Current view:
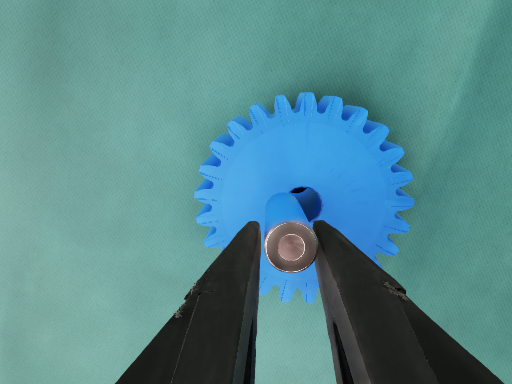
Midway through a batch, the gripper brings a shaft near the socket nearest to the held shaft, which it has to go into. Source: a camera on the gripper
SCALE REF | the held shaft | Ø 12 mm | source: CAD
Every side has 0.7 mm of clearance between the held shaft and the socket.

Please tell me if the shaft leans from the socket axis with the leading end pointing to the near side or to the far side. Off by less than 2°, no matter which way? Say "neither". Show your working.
If it were straight, the shaft would be seen about 17° from end-on
It's seen about 10° from end-on
Its tail end leans 17 - 10 = 7° to the near side, so its leading end points to the far side
So: Far side
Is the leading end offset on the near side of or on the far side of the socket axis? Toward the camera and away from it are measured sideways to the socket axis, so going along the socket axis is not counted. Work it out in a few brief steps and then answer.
Leading end at [282, 209], socket at [303, 205]
Gap along the axis ≈ 9.3 mm
Pushed straight in, it lands at [282, 202]
Its miss has a component of 6.8 px to the near side
Scale that way ≈ 2.6 px/mm
Offset = 6.8 / 2.6 = 2.6 mm
So: Near side
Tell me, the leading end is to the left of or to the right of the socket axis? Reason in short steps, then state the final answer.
Leading end at [282, 209], socket at [303, 205]
Gap along the axis ≈ 9.3 mm
Pushed straight in, it lands at [282, 202]
Its miss has a component of 20.1 px left
Scale that way ≈ 2.72 px/mm
Offset = 20.1 / 2.72 = 7.4 mm
So: Left
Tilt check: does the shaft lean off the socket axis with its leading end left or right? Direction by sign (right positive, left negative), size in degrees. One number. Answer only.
-2
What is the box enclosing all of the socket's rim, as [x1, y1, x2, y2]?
[284, 187, 321, 223]
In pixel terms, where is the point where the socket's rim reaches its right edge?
[321, 202]
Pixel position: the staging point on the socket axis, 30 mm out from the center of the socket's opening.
[310, 233]
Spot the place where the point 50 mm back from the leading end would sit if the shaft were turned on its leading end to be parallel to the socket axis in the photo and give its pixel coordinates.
[288, 274]
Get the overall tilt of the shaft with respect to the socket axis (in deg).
7°
